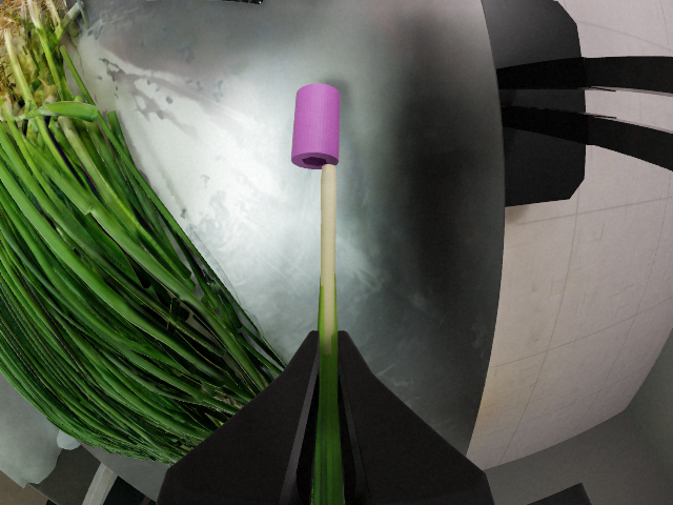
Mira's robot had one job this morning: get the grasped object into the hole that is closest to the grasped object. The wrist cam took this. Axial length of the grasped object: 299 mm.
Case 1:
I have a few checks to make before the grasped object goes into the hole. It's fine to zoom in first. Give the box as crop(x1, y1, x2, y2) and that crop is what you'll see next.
crop(280, 110, 400, 230)
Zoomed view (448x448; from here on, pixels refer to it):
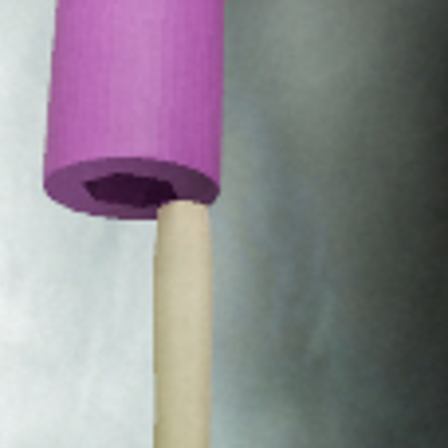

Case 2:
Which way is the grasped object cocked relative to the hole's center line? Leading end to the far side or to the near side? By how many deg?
8.5° to the far side

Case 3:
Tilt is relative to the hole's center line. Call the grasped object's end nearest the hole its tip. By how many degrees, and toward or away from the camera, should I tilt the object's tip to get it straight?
8.5 degrees, toward the camera.

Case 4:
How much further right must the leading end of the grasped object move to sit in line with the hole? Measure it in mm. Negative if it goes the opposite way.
-6

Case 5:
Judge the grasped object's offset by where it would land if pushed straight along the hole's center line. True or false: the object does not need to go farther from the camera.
False

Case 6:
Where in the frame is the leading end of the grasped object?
[184, 202]

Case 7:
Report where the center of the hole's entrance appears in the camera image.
[131, 190]

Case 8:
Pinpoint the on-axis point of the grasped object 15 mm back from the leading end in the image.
[183, 323]

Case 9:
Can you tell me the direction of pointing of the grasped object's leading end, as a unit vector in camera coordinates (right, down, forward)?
[0.00, -0.98, 0.22]

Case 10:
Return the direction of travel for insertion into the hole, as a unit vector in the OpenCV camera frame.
[0.02, -1.00, 0.08]

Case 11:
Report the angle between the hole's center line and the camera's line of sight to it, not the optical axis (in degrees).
68.8

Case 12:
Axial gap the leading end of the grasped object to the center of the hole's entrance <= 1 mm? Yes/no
no

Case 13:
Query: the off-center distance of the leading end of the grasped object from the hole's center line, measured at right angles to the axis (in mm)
12

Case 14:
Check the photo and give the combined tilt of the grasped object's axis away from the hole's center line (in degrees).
8.5
